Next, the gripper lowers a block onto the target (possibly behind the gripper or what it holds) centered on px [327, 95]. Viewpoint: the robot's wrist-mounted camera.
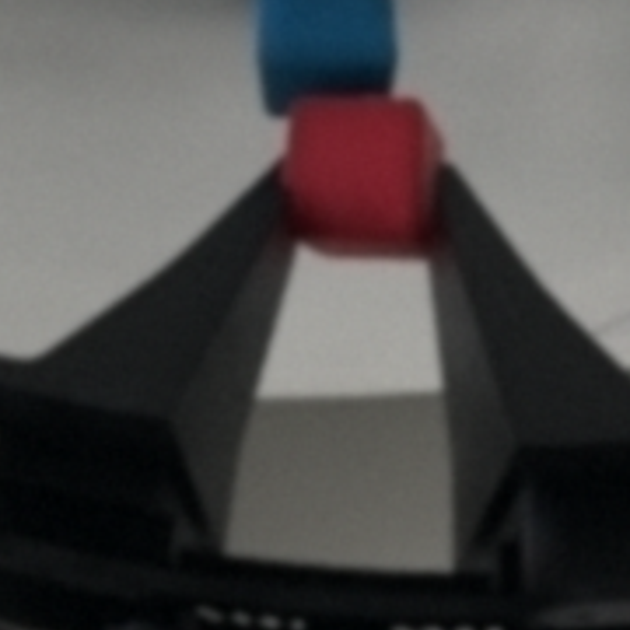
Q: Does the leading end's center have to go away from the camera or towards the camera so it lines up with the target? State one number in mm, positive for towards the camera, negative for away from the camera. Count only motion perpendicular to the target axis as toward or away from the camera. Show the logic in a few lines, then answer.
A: Leading end at x=372, y=117, target at x=327, y=95
Gap along the axis ≈ 4.8 mm
Pushed straight on, it lands at x=370, y=94
Its miss has a component of 0.6 px away from the camera
Scale that way ≈ 2.17 px/mm
Offset = 0.6 / 2.17 = 0.3 mm
=> 0.3
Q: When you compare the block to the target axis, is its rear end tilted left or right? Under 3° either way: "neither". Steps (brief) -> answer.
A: Leading end at x=372, y=117
20 mm back along its center line: x=364, y=218
If it were straight, that would be at x=378, y=216
The difference has a component of 14.1 px left
At about 5.5 px/mm, that's 14.1 / 5.5 = 2.6 mm
Its rear end leans asin(2.6 / 20) = 7° that way, so its leading end points right
=> Left
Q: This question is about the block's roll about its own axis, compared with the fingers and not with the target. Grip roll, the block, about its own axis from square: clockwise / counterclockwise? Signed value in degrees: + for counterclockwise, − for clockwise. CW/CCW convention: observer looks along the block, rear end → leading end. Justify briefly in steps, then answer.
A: Across its leading end, its midline runs from x=311, y=117 to x=434, y=115
Square in the fingers, that would run from x=308, y=112 to x=435, y=121
So it's rolled about 15° counterclockwise
=> 15
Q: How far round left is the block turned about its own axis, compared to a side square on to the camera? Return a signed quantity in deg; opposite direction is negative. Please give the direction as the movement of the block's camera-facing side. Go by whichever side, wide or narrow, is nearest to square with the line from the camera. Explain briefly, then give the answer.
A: Across its leading end, its midline runs from x=311, y=117 to x=434, y=115
Square to the camera, that would run from x=308, y=111 to x=435, y=121
So it's rolled about 16° left
=> 16
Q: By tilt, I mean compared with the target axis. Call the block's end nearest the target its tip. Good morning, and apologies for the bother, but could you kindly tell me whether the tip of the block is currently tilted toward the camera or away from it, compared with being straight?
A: Toward
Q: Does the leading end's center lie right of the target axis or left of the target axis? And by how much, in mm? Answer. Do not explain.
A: 8.3 mm right
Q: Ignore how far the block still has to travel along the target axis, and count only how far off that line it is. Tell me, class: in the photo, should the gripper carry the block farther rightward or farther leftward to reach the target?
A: It should carry it farther leftward.
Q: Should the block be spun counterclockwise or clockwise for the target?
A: Clockwise
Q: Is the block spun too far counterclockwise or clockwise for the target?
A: Counterclockwise
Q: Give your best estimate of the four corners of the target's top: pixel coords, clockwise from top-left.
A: x=257, y=67, x=397, y=65, x=388, y=119, x=266, y=122
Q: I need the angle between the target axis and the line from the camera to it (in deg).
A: 65
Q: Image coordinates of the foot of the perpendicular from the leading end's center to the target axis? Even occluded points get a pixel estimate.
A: x=328, y=118
